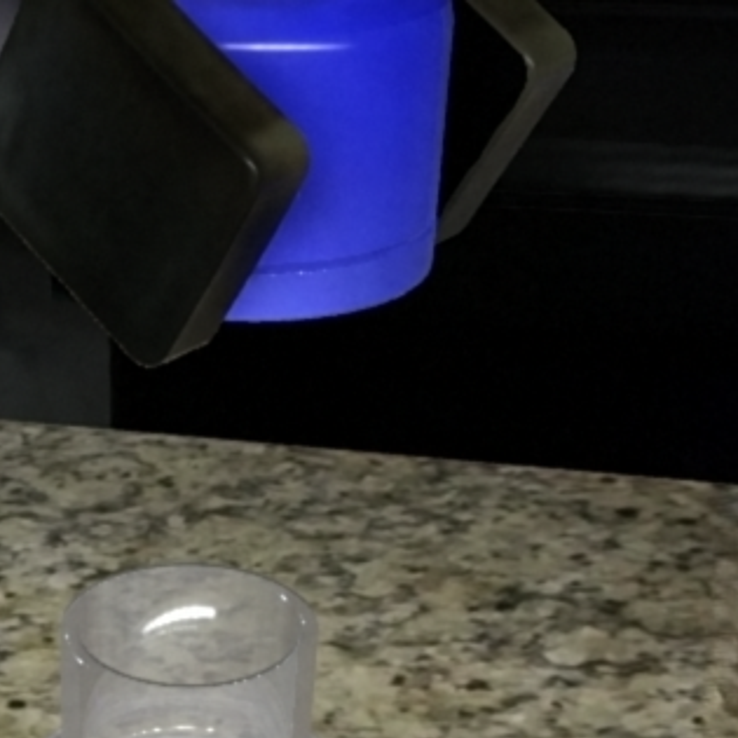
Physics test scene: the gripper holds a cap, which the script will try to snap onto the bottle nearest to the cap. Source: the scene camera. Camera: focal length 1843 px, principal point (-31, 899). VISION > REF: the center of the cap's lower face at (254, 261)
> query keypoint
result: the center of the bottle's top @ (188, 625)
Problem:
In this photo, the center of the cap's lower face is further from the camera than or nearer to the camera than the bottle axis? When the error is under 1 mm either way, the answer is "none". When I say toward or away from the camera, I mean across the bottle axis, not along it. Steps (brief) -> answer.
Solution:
Leading end at (254, 261), bottle at (188, 625)
Gap along the axis ≈ 33.5 mm
Pushed straight on, it lands at (238, 593)
Its miss has a component of 32.2 px further from the camera
Scale that way ≈ 5.09 px/mm
Offset = 32.2 / 5.09 = 6.3 mm
Answer: Further

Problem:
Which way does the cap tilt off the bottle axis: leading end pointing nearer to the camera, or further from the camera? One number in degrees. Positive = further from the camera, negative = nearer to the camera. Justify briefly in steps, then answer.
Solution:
Leading end at (254, 261)
20 mm back along its center line: (266, 17)
If it were straight, that would be at (266, 19)
The difference has a component of 1.8 px further from the camera
At about 3.14 px/mm, that's 1.8 / 3.14 = 0.6 mm
Its top leans asin(0.6 / 20) = 2° that way, so its leading end points nearer to the camera
Answer: -2
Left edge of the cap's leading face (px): (81, 261)
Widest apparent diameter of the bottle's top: 260 px
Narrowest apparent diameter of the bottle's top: 132 px
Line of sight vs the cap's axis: 72°
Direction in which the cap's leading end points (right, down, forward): [0.04, 0.80, 0.60]
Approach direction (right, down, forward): [0.05, 0.78, 0.63]
